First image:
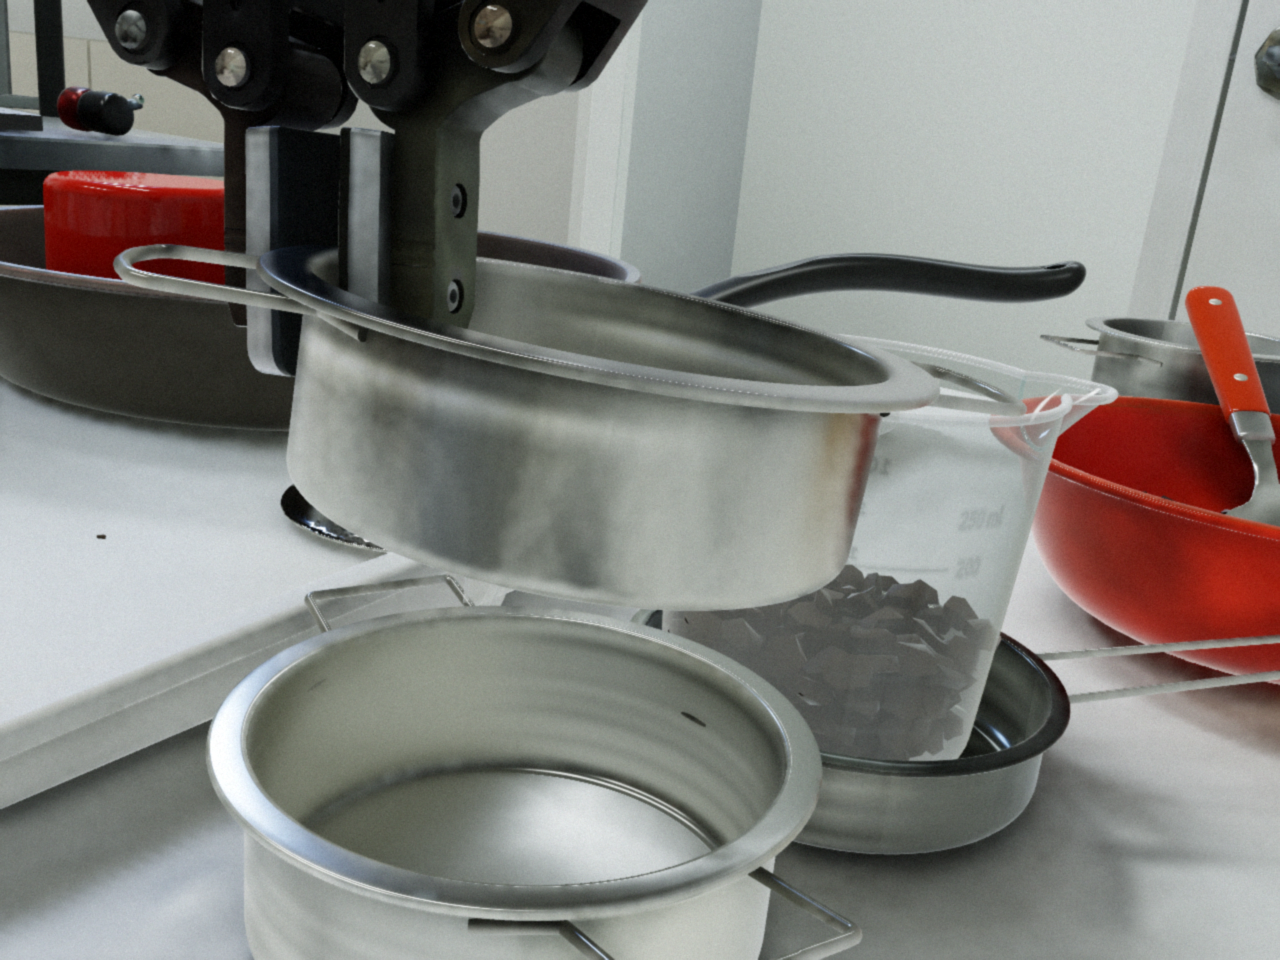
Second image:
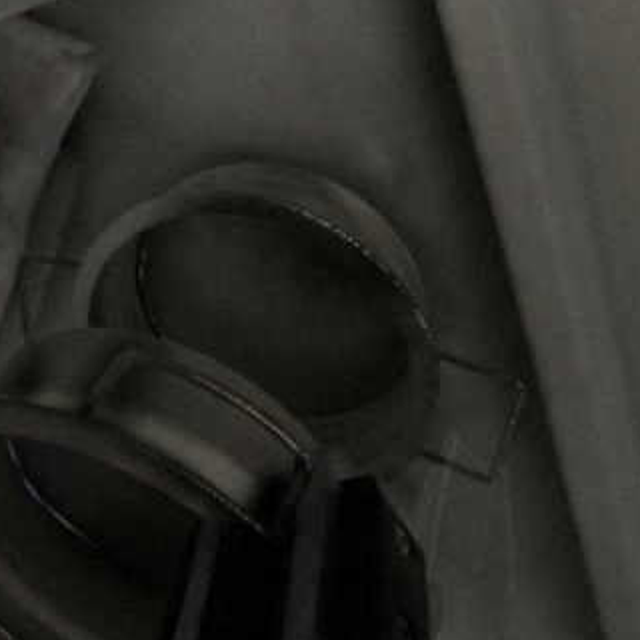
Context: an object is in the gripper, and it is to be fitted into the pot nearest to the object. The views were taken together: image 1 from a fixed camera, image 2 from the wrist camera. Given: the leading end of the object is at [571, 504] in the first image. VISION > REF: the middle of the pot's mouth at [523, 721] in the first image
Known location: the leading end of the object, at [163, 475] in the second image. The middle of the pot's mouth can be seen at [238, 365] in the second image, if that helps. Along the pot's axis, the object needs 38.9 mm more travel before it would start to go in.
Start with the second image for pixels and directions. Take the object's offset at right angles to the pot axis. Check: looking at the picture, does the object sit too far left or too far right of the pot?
Too far left
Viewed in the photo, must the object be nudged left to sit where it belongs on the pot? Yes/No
No
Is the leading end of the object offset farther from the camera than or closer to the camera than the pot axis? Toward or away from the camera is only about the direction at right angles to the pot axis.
Farther
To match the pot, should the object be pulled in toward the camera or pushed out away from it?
Pulled in
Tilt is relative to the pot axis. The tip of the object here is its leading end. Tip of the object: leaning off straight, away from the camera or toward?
Toward
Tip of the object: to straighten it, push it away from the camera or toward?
Away
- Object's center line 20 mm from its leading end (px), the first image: [594, 378]
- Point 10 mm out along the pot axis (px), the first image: [527, 665]
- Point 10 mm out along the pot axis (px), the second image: [226, 389]
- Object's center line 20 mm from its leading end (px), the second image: [122, 553]
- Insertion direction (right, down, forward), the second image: [0.37, -0.44, 0.82]
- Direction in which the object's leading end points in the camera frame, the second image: [0.40, -0.51, 0.76]
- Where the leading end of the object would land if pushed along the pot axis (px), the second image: [219, 368]
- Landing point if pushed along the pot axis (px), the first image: [552, 731]
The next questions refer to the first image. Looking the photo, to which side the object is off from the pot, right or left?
Right
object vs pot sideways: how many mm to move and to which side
4.8 mm, left
